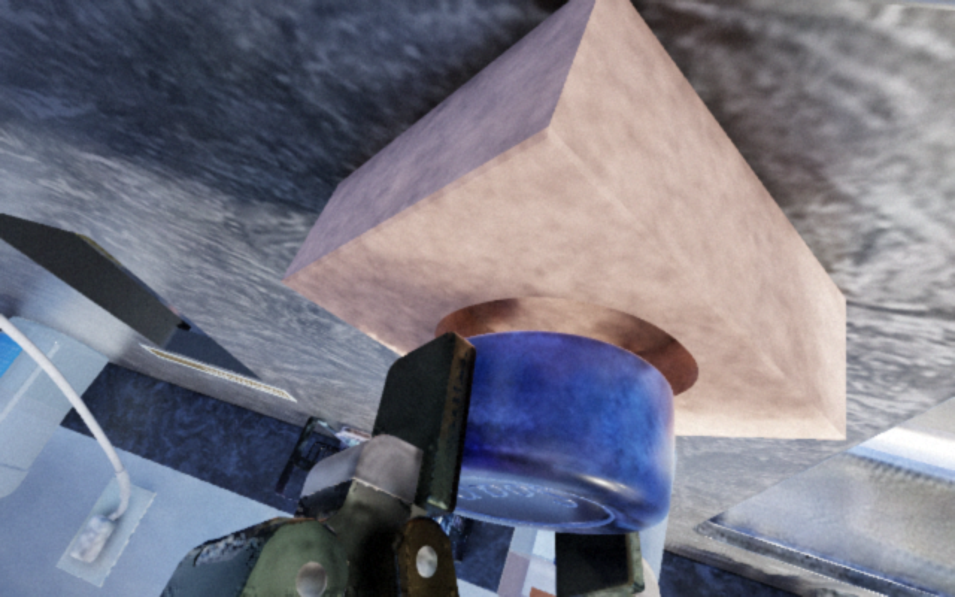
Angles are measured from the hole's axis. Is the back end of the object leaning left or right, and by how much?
Right, 5°
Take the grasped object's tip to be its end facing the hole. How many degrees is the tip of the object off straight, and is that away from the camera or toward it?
4°, away from the camera
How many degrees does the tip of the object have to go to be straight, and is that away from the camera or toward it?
4°, toward the camera
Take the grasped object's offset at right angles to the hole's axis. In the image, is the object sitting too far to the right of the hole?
No
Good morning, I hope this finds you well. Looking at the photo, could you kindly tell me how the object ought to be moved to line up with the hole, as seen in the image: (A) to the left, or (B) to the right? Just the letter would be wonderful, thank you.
B
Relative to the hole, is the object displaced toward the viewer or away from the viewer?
Toward the viewer
